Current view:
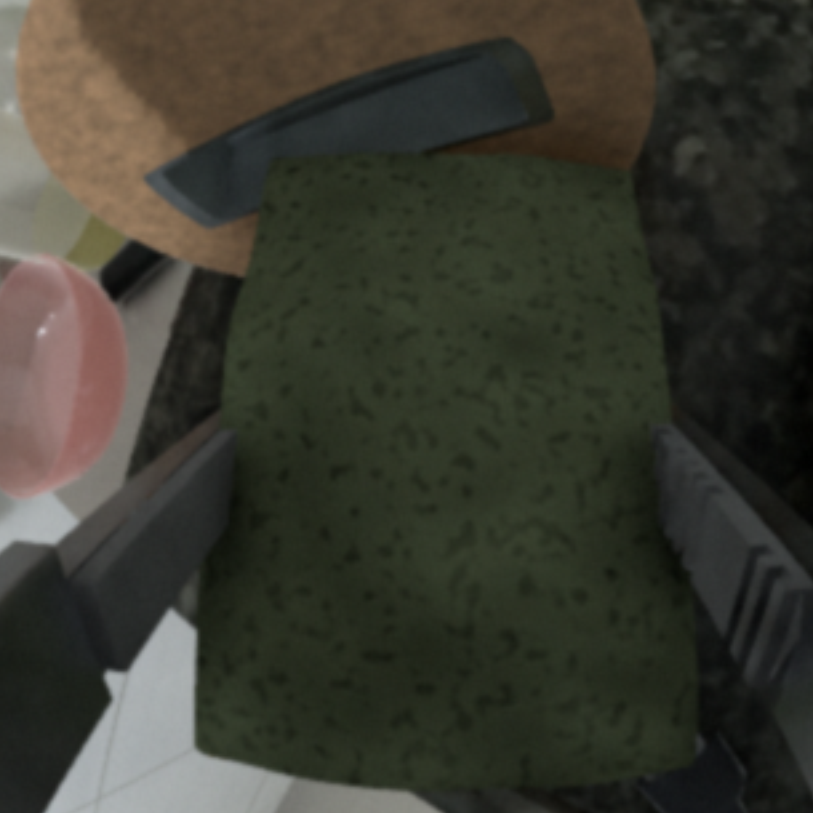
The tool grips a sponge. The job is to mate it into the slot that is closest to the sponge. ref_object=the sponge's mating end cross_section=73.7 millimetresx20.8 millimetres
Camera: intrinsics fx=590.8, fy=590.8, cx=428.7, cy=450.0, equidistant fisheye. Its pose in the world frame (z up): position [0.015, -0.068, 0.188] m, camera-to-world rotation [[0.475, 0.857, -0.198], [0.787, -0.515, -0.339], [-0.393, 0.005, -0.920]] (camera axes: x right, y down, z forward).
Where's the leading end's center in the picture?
(449, 179)
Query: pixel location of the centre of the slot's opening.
(327, 141)
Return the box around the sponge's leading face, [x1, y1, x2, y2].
[272, 147, 622, 212]
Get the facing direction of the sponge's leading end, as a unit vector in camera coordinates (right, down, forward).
[0.02, -0.96, 0.28]
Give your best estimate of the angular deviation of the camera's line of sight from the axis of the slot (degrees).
48
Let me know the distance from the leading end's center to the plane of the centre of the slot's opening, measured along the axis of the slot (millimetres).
3.9
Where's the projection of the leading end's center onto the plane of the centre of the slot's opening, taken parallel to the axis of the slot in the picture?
(448, 165)
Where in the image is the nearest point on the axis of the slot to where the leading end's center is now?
(325, 155)
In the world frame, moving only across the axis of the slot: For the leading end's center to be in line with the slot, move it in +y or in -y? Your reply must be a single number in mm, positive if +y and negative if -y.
-15.2
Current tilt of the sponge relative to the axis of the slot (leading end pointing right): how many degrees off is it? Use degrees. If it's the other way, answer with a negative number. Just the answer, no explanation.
2
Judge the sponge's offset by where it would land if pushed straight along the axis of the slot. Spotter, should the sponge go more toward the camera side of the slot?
Yes
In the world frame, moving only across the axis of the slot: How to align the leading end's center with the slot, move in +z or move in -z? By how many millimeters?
17.2 mm +z
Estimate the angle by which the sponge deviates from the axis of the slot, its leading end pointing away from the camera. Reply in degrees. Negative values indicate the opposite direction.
3
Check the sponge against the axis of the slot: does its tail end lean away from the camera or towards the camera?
Towards
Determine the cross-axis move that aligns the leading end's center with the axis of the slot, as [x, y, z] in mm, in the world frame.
[-11.2, -15.2, 17.2]
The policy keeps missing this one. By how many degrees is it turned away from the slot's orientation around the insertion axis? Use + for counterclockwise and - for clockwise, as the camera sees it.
-21°
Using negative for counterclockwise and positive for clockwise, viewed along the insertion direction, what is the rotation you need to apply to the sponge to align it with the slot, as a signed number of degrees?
-21°
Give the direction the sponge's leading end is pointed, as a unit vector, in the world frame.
[-0.87, 0.42, -0.27]
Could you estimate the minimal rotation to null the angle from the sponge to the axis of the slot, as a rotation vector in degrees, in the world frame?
[2, 4, 0]
